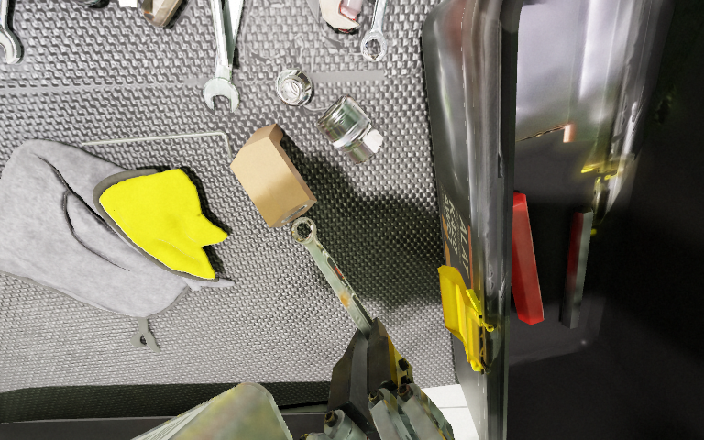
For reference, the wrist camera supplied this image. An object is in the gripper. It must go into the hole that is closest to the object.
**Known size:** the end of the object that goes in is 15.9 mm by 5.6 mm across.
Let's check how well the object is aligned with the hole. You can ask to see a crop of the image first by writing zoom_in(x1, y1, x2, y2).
zoom_in(250, 190, 370, 310)
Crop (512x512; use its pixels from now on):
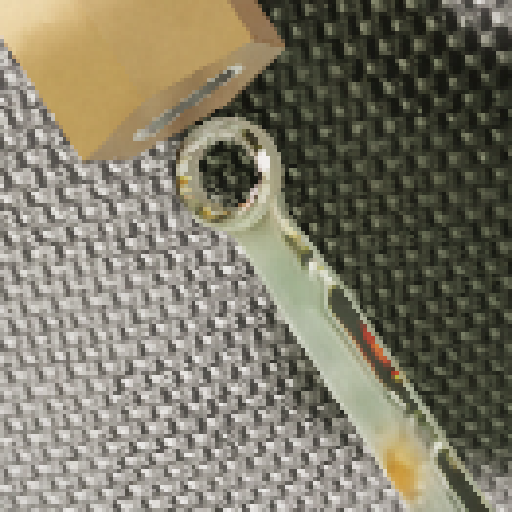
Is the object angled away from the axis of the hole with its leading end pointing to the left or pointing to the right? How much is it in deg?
1° right
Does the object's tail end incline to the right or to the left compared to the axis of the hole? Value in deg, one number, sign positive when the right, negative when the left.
-1
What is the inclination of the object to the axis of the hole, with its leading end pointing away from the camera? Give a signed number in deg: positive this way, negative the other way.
+2
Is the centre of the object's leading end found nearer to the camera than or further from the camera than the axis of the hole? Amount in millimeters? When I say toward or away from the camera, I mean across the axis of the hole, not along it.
Hard to tell from this view: somewhere between 0.0 mm and 12.0 mm further. A closer look or another angle would help.
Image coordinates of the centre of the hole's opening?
[188, 102]
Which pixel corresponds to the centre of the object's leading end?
[198, 127]
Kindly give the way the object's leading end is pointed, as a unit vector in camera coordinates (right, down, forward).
[-0.54, -0.83, 0.12]
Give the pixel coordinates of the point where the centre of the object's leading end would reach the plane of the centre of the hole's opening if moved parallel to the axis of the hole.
[186, 108]
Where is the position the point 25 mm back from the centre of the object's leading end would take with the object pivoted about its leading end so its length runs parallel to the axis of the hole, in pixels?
[294, 272]
